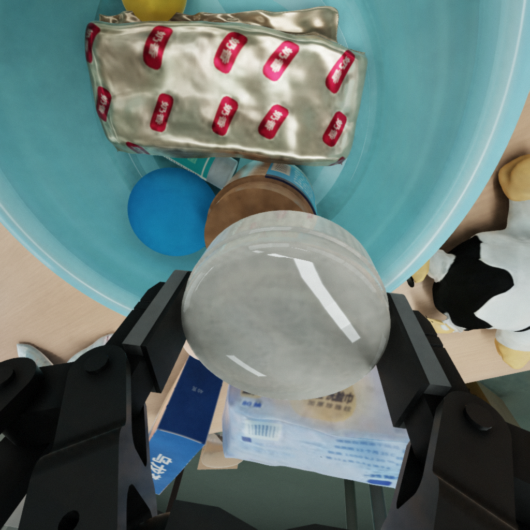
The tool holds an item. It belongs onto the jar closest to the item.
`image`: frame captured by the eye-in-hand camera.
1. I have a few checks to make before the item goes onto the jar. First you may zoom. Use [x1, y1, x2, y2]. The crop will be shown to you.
[160, 100, 490, 430]
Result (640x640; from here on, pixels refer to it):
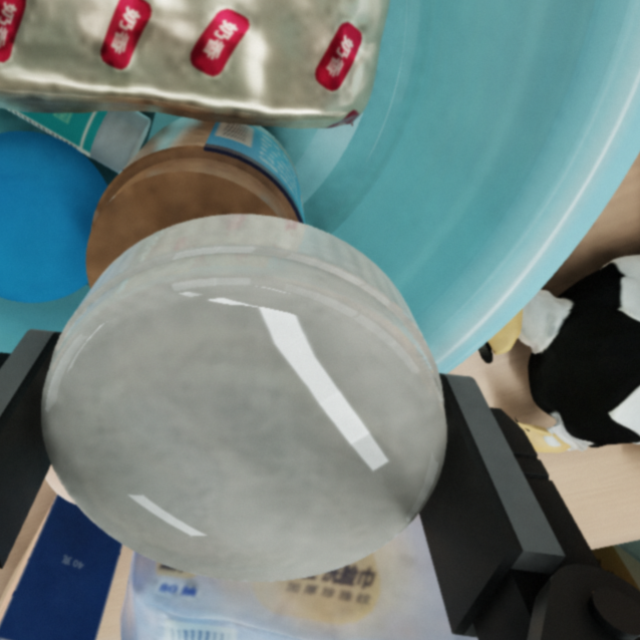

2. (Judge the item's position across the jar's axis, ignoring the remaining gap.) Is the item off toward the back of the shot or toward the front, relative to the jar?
Toward the front

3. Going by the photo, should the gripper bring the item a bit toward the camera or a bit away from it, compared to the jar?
A bit away from the camera, 4.9 mm.

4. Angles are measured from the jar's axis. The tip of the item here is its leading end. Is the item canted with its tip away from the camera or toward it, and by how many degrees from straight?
Tip away from the camera, 3°

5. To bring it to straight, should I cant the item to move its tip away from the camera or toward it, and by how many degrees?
Tip toward the camera, 3°
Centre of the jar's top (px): (190, 278)
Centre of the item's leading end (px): (240, 378)
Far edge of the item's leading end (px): (211, 492)
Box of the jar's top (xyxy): [86, 170, 299, 364]
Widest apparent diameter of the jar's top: 216 px
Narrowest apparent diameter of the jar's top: 189 px
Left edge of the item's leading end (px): (74, 344)
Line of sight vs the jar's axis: 29°
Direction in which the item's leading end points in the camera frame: [0.12, -0.50, 0.86]
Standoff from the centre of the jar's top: 46.1 mm
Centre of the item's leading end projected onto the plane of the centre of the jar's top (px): (250, 275)
